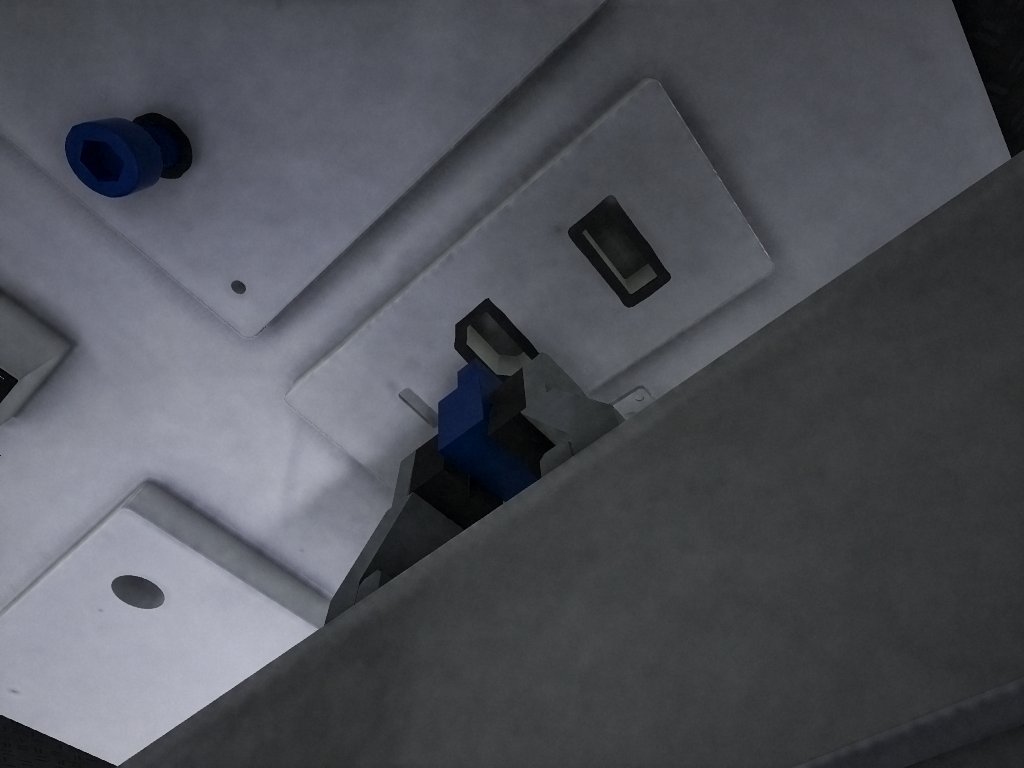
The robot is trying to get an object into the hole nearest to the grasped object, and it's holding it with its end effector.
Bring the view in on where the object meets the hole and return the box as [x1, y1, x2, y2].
[360, 310, 580, 530]
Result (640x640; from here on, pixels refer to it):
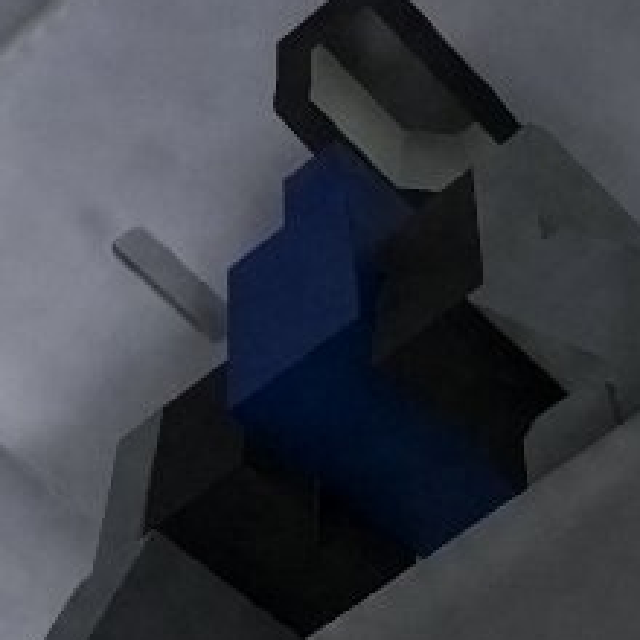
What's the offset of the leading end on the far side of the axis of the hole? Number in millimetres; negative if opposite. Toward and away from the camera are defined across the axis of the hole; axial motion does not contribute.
6
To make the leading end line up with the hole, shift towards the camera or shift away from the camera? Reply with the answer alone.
towards
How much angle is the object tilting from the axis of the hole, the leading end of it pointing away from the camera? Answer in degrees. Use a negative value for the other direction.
-3
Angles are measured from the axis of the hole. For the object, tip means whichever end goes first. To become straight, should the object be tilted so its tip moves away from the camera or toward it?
It should be tilted so its tip moves away from the camera.
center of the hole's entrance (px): (397, 117)
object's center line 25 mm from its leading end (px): (393, 437)
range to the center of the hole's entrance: 13.7 cm
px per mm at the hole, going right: 11.8
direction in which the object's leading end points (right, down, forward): [-0.11, -0.58, 0.81]
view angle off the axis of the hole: 28°
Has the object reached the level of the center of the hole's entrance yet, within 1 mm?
no
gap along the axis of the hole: 8 mm
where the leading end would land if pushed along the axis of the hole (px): (375, 177)
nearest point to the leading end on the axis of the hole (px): (390, 165)
